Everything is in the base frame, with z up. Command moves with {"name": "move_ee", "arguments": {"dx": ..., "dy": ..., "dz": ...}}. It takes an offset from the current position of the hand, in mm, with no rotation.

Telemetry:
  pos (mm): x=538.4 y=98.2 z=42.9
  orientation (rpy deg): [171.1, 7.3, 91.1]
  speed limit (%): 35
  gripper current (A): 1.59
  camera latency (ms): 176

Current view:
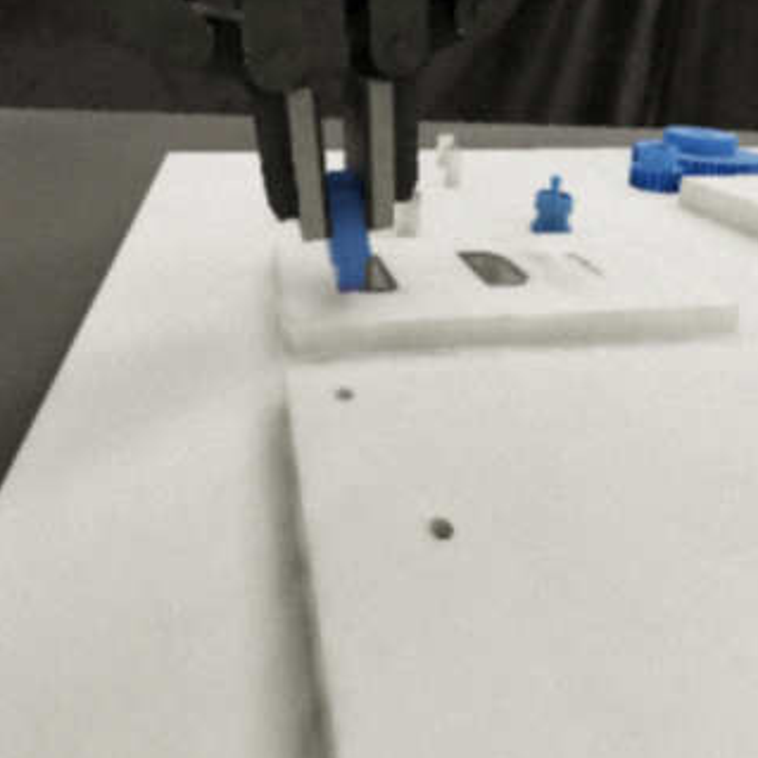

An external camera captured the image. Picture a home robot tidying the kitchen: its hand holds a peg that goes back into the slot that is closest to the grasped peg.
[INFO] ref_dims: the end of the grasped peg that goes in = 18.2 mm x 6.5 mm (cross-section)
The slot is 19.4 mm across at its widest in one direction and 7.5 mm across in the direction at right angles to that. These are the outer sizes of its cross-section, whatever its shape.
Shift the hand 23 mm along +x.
{"name": "move_ee", "arguments": {"dx": 23.0, "dy": 0.0, "dz": 0.0}}
